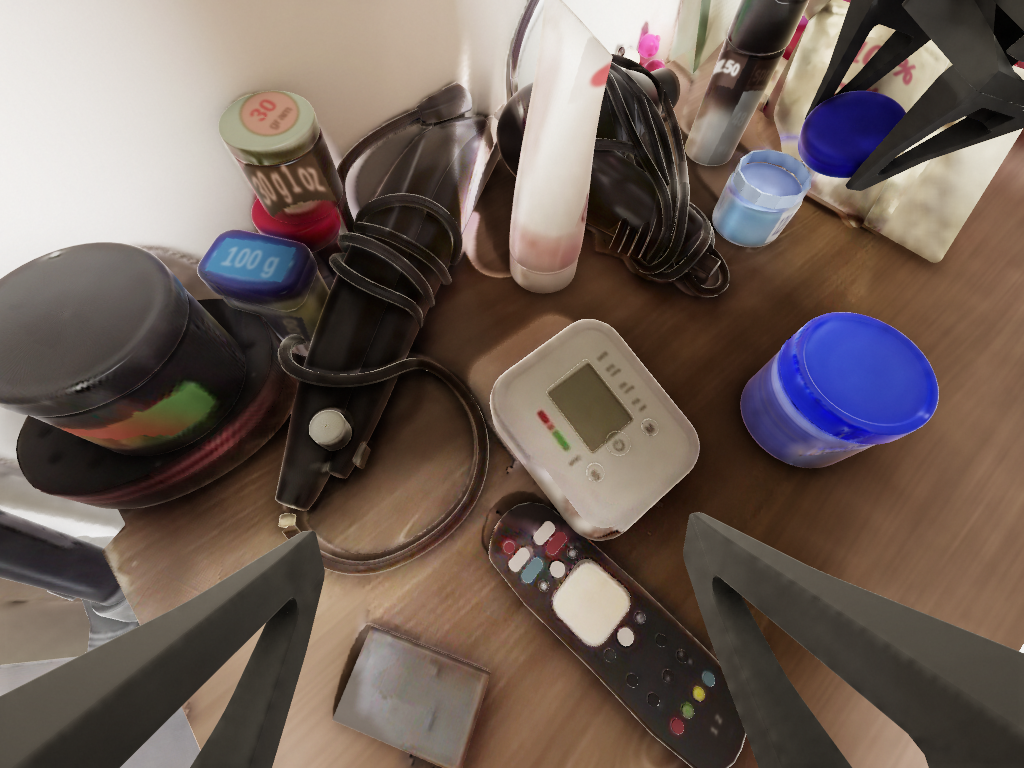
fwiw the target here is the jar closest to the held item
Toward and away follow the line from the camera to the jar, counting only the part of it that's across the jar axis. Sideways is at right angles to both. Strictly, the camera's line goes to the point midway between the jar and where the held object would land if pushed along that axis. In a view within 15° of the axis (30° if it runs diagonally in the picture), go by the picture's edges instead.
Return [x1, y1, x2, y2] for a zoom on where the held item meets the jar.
[710, 10, 1020, 320]
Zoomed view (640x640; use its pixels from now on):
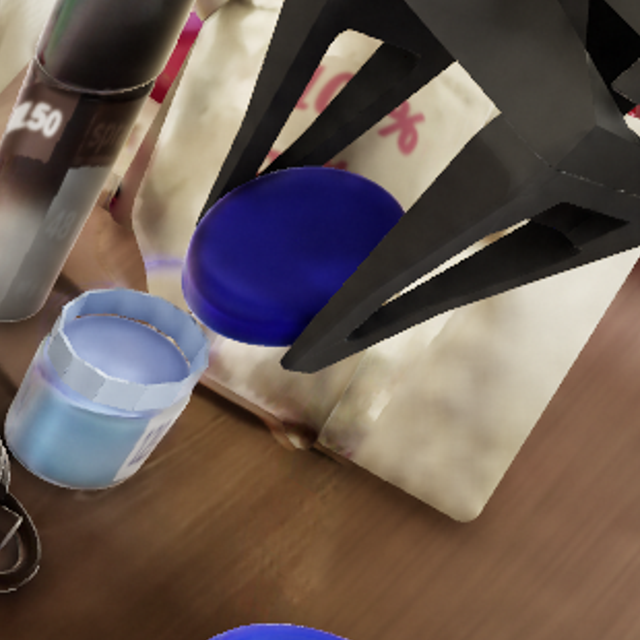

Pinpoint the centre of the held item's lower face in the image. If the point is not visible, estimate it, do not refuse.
(285, 274)

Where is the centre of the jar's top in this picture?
(134, 335)

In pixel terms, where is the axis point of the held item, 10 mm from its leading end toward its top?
(295, 249)

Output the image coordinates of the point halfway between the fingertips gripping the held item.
(248, 299)

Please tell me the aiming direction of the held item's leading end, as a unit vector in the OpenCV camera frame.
[0.33, 0.30, 0.90]

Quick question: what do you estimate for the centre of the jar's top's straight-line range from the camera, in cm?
42.2 cm

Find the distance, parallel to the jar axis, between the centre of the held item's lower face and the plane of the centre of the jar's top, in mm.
35 mm

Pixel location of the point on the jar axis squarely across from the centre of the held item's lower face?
(190, 243)

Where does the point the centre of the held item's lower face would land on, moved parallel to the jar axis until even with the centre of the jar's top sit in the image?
(219, 365)

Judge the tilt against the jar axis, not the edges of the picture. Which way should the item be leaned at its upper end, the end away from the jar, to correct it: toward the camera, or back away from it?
Back away from it

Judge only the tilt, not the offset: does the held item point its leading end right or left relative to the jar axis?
right

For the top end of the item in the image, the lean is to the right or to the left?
left
